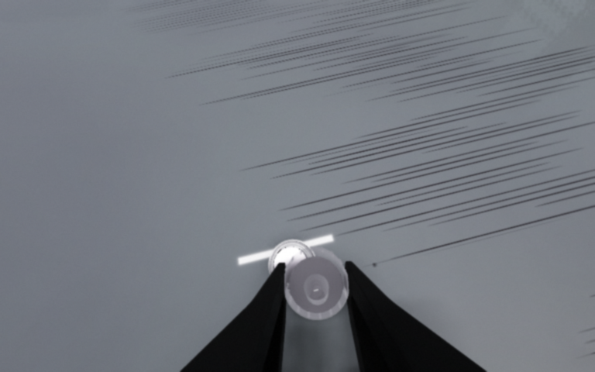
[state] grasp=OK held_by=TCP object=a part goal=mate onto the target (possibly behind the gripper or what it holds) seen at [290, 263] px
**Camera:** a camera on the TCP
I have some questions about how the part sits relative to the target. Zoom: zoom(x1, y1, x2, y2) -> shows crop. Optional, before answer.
zoom(240, 220, 370, 350)
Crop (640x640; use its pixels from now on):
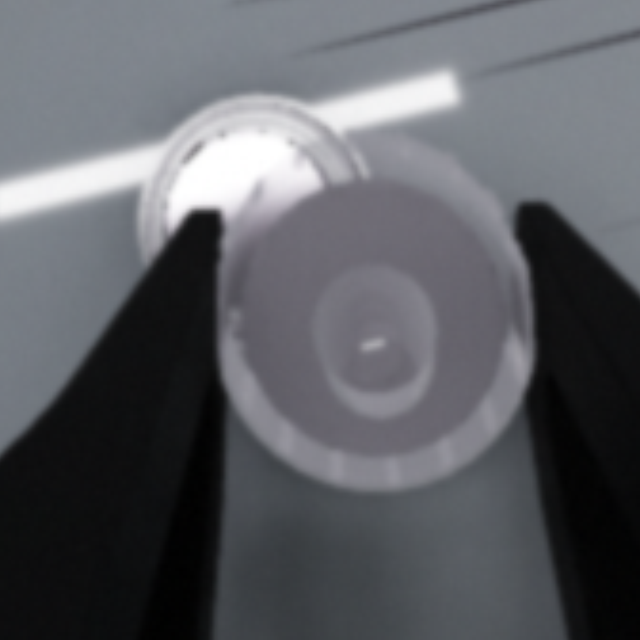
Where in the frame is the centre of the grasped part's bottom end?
[368, 281]
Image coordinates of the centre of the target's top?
[247, 215]
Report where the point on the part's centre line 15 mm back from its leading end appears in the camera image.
[375, 337]
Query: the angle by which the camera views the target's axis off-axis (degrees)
7
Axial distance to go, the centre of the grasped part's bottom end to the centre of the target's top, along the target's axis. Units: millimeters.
Can't tell exactly when looking along the axis: about 6 to 20 mm. A side view would settle it.
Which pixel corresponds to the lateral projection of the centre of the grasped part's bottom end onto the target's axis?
[235, 205]
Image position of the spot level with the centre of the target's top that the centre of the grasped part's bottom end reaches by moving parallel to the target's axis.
[366, 283]
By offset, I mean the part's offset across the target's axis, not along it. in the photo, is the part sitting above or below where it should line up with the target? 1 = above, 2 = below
2
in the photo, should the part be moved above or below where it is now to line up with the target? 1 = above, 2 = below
1
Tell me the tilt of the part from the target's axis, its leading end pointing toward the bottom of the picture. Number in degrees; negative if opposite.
-18
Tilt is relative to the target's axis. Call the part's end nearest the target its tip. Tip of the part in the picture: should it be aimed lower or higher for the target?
lower
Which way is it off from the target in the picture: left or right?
Right
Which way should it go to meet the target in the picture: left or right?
Left
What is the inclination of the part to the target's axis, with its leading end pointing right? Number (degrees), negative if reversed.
-1
